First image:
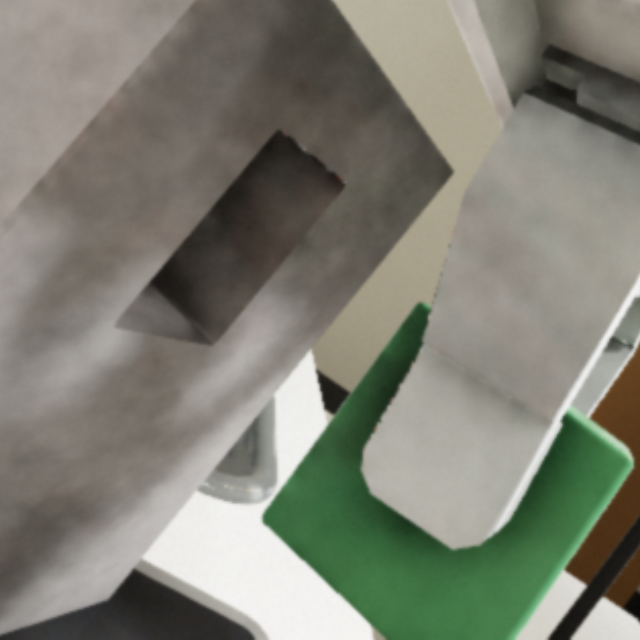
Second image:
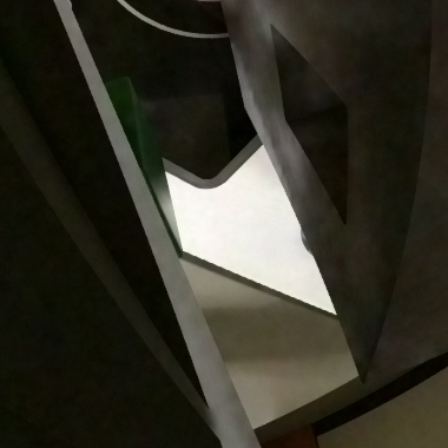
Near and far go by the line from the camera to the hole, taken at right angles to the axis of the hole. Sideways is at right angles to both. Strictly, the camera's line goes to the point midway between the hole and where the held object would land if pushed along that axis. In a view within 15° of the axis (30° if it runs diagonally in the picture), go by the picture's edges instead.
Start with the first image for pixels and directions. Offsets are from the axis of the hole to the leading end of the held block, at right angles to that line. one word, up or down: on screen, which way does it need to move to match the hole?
up
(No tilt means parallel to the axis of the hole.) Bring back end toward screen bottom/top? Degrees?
Toward screen bottom, 3°
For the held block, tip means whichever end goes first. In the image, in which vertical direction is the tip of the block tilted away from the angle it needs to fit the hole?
Down
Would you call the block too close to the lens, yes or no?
No
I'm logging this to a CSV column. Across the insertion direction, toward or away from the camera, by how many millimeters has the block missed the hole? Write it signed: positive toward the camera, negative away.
-6
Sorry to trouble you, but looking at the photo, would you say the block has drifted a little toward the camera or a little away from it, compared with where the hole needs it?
away
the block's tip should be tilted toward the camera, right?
no
